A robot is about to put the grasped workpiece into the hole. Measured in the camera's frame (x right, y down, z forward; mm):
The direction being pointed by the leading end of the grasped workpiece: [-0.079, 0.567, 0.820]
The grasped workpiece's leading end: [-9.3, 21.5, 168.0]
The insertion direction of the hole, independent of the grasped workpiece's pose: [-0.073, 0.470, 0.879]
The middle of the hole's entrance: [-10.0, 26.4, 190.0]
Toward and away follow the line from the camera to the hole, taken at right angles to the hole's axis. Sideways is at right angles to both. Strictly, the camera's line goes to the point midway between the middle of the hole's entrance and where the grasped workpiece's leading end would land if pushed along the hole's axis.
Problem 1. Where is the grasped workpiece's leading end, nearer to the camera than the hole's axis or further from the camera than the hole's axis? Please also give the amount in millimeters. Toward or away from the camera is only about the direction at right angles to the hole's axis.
nearer, 6.1 mm

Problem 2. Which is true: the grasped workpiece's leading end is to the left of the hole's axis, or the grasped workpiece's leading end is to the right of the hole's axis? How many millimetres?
left, 0.6 mm

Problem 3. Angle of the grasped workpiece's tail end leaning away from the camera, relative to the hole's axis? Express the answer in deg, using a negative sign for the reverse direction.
6.5
